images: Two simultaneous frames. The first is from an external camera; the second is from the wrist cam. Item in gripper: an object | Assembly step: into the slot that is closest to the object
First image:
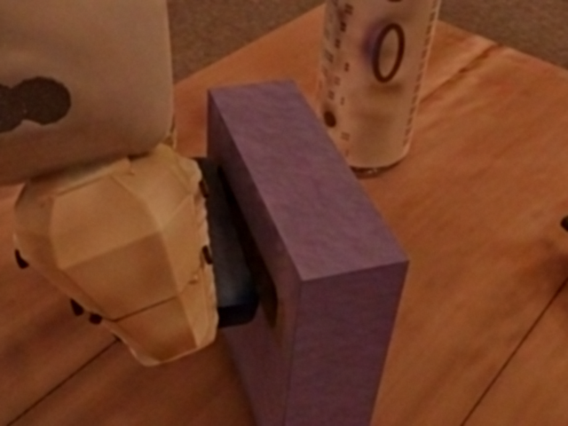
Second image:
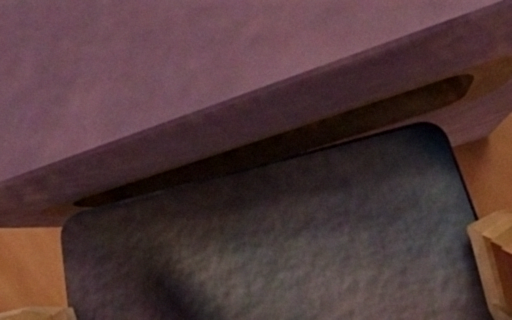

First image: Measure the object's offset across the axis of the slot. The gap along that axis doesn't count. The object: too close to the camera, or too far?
Too far

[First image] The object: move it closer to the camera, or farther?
Closer

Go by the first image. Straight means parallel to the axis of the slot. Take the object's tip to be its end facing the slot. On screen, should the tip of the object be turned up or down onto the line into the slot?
up

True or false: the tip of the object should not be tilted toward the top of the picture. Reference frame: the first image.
False

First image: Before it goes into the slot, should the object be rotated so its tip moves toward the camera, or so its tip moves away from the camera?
It should be rotated so its tip moves toward the camera.

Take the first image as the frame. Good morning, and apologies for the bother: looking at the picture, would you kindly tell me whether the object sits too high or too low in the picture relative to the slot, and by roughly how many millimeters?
Too high, by 3.5 mm
